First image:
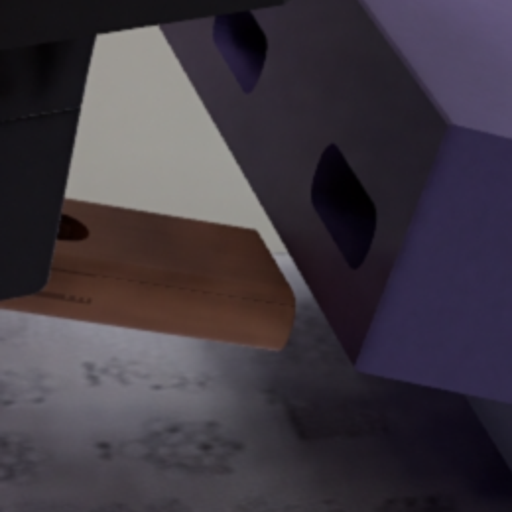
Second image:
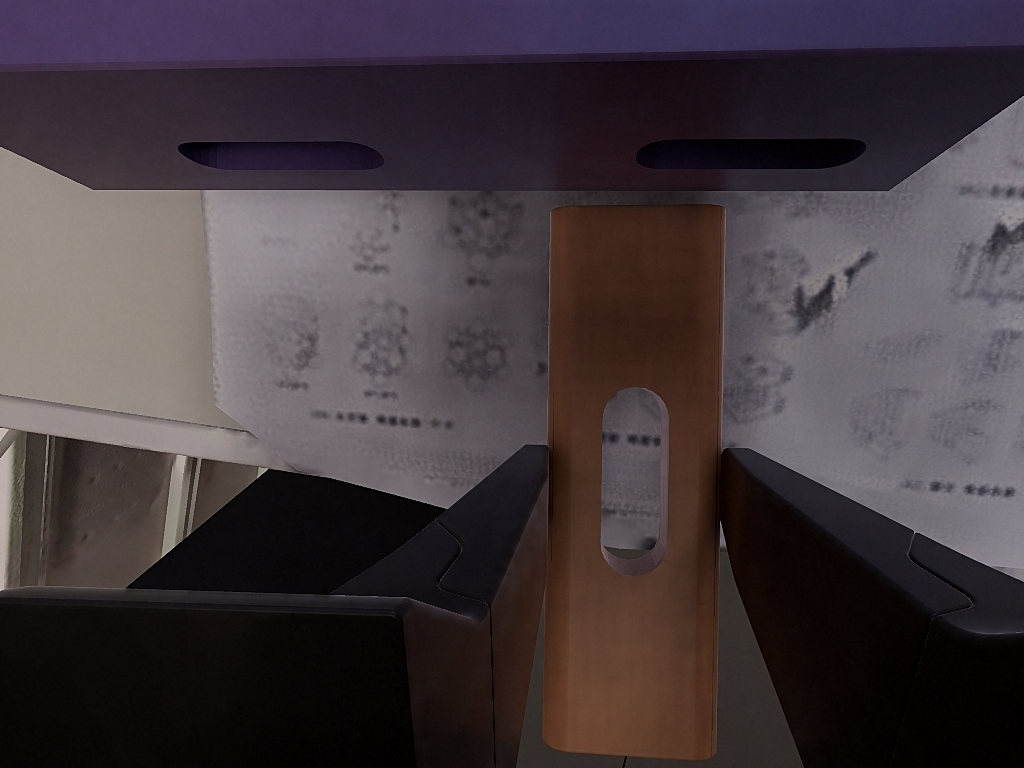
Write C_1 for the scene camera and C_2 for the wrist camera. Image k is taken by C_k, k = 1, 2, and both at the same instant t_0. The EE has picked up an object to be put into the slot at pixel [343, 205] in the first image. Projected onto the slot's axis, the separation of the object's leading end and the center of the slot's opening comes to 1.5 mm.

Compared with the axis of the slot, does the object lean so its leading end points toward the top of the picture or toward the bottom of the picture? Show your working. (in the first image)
Leading end at (266, 289)
20 mm back along its center line: (139, 269)
If it were straight, that would be at (141, 261)
The difference has a component of 7.4 px toward the bottom of the picture
At about 6.79 px/mm, that's 7.4 / 6.79 = 1.1 mm
Its tail end leans asin(1.1 / 20) = 3° that way, so its leading end points toward the top of the picture
So: up

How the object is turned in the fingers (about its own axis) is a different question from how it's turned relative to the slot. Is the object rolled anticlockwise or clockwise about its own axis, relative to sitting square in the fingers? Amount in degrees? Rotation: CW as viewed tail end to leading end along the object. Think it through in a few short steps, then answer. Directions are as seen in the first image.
Across its leading end, its midline runs from (257, 317) to (275, 260)
Square in the fingers, that would run from (256, 316) to (275, 261)
So it's rolled about 2° anticlockwise
So: 2° anticlockwise

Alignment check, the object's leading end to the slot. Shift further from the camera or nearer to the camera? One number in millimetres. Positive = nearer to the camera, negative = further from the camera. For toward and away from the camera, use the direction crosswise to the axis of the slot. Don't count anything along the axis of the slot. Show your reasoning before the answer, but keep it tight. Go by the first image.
The first image: leading end at (266, 289), slot at (343, 205)
The second image: leading end at (636, 212), slot at (746, 154)
Let g be the gap along the axis, d the offset away from the first image's camera, and s the offset downward in the first image
s ≈ 14.6 mm
In the first image it looks 8.3 mm out along the axis: 0.93 g + 0.37 d - 0.01 s = 8.3
In the second image it looks -17.3 mm across the axis (right is positive): -0.99 d + 0.12 s = -17.3
Solving: g = 1.4 mm, d = 19.2 mm
So: 19.2
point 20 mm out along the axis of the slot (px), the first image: (215, 175)
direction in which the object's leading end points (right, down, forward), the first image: [0.89, 0.16, 0.44]
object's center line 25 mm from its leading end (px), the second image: (633, 361)
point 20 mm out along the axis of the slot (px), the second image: (744, 302)
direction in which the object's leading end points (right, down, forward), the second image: [0.01, -1.00, -0.01]
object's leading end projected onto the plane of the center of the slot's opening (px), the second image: (636, 203)
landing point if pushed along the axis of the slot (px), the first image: (275, 291)

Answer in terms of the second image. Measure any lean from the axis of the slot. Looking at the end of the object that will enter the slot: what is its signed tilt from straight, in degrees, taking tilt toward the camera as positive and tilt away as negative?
3°

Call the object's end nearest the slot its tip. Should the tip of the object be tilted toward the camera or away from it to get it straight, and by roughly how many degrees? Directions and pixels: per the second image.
Away from the camera, 3°

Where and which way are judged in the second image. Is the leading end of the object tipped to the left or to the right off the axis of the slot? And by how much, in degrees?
0°
